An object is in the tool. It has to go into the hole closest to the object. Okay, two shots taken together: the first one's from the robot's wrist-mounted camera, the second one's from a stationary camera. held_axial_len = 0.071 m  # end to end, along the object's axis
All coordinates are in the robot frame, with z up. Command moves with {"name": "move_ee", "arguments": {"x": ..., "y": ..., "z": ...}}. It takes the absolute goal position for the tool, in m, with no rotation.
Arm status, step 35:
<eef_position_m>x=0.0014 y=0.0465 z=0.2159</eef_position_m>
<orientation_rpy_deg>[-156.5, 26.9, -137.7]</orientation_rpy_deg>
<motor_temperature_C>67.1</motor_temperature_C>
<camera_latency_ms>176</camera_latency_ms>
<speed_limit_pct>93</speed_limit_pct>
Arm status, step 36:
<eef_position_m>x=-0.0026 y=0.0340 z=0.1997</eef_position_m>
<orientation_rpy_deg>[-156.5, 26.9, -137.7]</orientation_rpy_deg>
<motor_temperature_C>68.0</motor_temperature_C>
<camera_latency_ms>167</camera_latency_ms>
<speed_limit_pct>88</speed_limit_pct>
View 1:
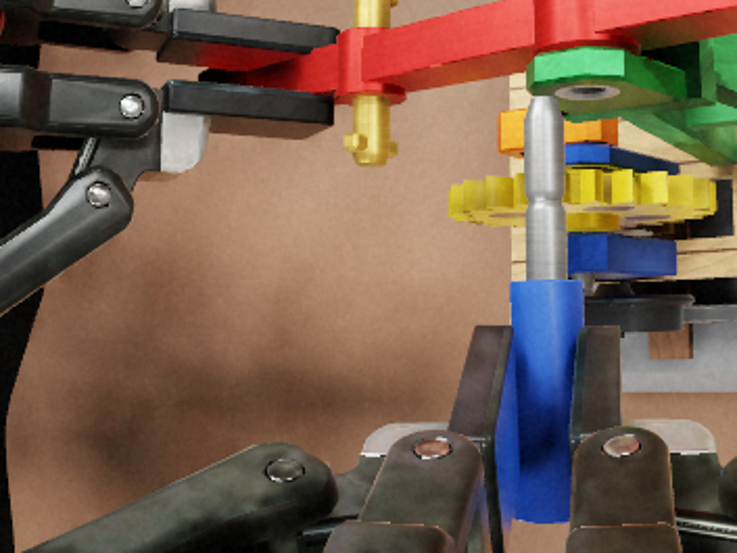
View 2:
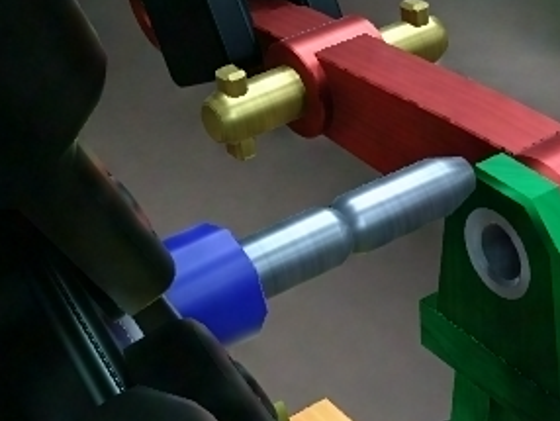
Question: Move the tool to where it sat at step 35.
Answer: {"name": "move_ee", "arguments": {"x": 0.0014, "y": 0.0465, "z": 0.2159}}

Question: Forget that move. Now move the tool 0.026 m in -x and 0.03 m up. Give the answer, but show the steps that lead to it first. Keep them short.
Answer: Now at x=-0.0026 y=0.0340 z=0.1997
Move by x=-0.0260 y=0.0000 z=0.0300
x: -0.0026 - 0.0260 = -0.0286
y: 0.0340 + 0.0000 = 0.0340
z: 0.1997 + 0.0300 = 0.2297
Final answer: {"name": "move_ee", "arguments": {"x": -0.0286, "y": 0.0340, "z": 0.2297}}
